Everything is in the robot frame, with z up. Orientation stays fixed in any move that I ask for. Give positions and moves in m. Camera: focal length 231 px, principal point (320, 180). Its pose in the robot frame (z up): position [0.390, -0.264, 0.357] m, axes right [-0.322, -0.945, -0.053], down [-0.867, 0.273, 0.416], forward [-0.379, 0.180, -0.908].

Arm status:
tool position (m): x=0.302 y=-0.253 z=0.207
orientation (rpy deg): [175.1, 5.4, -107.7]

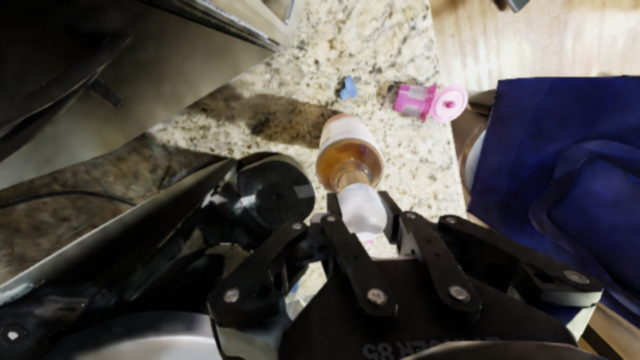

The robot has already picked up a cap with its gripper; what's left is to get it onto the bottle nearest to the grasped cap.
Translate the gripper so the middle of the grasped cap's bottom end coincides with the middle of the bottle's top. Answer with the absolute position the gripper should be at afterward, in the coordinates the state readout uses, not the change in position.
x=0.302 y=-0.253 z=0.200
